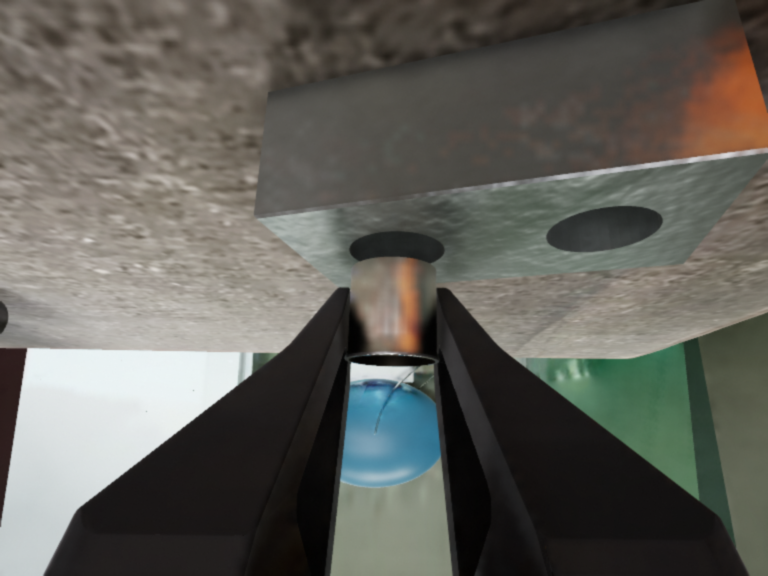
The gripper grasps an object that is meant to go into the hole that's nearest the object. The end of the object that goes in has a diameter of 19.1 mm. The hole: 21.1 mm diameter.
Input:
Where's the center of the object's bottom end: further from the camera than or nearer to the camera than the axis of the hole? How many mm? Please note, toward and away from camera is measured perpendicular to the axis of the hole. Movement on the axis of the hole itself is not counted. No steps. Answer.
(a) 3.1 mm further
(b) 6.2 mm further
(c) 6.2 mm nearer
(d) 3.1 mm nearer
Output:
a
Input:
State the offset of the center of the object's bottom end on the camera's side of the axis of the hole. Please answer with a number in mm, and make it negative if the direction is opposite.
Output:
-3.1
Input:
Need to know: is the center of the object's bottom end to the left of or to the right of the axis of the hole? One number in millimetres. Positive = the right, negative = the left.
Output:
-0.6
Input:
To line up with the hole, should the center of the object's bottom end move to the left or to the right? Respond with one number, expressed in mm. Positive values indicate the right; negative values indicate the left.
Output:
+0.6
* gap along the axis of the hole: 3.3 mm
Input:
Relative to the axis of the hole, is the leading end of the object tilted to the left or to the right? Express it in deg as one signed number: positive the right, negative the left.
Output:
0
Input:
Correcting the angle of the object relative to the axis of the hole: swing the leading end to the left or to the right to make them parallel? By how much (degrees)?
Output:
0°
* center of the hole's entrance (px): [396, 251]
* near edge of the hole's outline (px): [397, 231]
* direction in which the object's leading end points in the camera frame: [0.03, -0.96, 0.27]
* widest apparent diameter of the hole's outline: 95 px
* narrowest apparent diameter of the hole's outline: 37 px
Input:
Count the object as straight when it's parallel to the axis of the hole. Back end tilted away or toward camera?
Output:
away
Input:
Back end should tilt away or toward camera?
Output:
toward
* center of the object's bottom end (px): [393, 270]
